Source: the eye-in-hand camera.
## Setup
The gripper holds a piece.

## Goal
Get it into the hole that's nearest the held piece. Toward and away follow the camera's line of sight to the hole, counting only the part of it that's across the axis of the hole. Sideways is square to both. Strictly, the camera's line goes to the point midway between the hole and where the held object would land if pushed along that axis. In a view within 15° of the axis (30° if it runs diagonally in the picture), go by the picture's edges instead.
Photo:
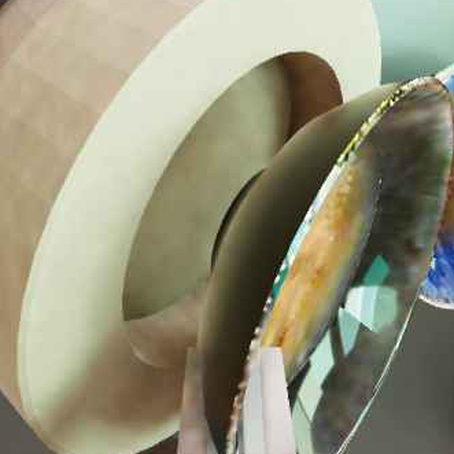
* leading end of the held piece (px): [254, 229]
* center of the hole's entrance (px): [253, 208]
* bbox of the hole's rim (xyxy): [122, 51, 343, 367]
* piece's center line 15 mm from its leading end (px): [314, 262]
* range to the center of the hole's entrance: 13.7 cm
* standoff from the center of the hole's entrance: 2 mm
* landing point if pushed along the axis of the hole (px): [246, 223]
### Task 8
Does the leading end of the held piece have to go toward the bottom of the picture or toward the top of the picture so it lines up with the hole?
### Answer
up
